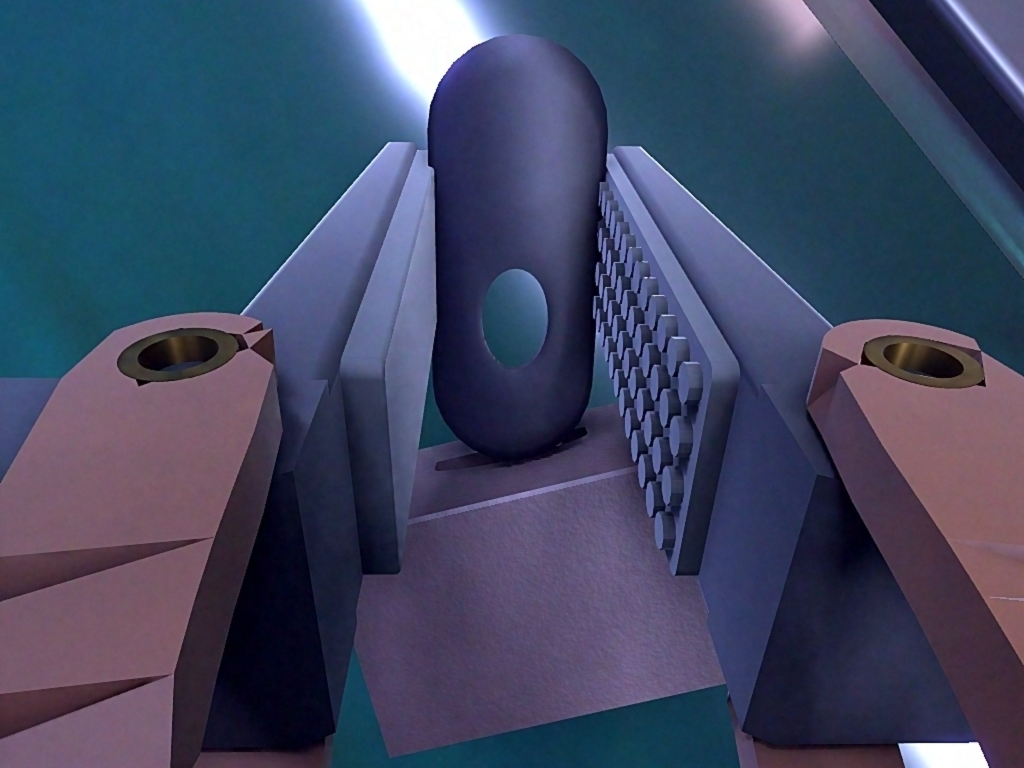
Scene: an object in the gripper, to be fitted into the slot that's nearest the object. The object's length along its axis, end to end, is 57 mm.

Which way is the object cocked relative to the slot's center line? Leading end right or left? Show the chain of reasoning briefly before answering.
Leading end at (511, 454)
50 mm back along its center line: (517, 95)
If it were straight, that would be at (424, 112)
The difference has a component of 91.4 px right
At about 7.56 px/mm, that's 91.4 / 7.56 = 12.1 mm
Its back end leans asin(12.1 / 50) = 14° that way, so its leading end points left
=> Left
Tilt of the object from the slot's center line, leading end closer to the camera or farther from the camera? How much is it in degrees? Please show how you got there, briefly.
If it were straight, the object would be seen about 74° from end-on
It's seen about 66° from end-on
Its back end leans 74 - 66 = 8° closer to the camera, so its leading end points farther from the camera
=> Farther, 8 degrees
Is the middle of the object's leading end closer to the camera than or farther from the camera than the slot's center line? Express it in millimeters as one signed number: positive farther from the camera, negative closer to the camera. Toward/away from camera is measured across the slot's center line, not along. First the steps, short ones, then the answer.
Leading end at (511, 454), slot at (510, 451)
Gap along the axis ≈ 1.1 mm
Pushed straight in, it lands at (513, 461)
Its miss has a component of 9.8 px closer to the camera
Scale that way ≈ 1.84 px/mm
Offset = 9.8 / 1.84 = 5.3 mm
=> -5.3
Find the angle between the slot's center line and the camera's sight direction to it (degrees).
74 degrees
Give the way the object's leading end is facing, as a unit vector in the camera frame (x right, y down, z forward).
[-0.02, 0.95, 0.32]
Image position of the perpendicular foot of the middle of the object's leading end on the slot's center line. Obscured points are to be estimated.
(509, 445)
